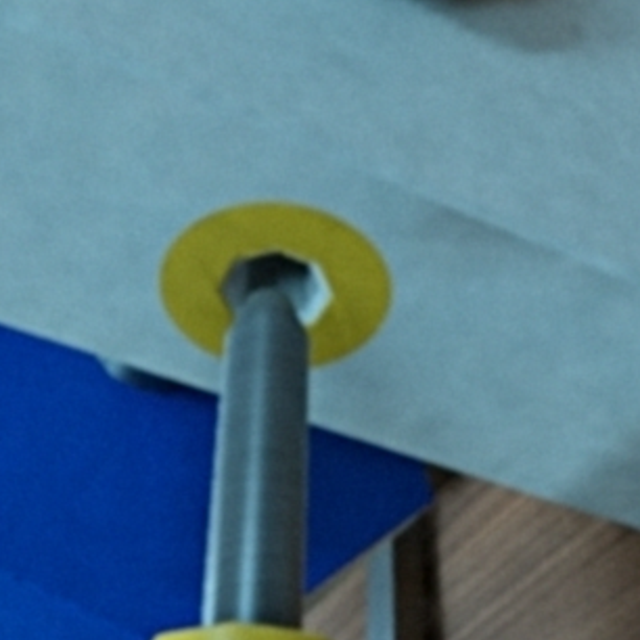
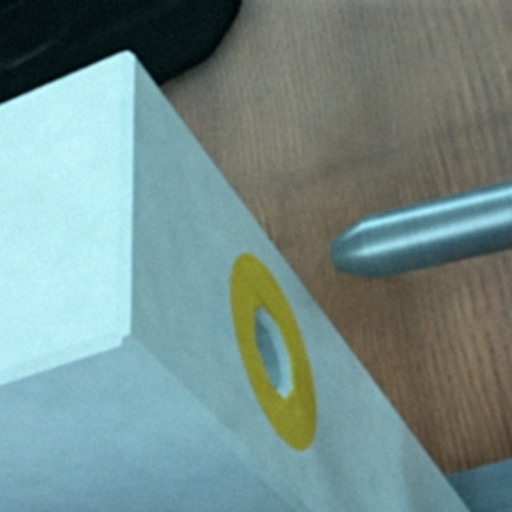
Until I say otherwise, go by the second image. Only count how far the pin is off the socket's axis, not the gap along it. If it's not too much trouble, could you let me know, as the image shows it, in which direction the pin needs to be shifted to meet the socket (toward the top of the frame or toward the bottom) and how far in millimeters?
Toward the bottom of the frame, 9 mm
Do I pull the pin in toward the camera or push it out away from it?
Pull it in toward the camera, 2 mm.
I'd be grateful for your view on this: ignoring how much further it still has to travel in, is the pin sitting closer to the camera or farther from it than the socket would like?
farther
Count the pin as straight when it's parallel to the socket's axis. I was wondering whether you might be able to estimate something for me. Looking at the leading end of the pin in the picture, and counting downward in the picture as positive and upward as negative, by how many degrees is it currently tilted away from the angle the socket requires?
-5°
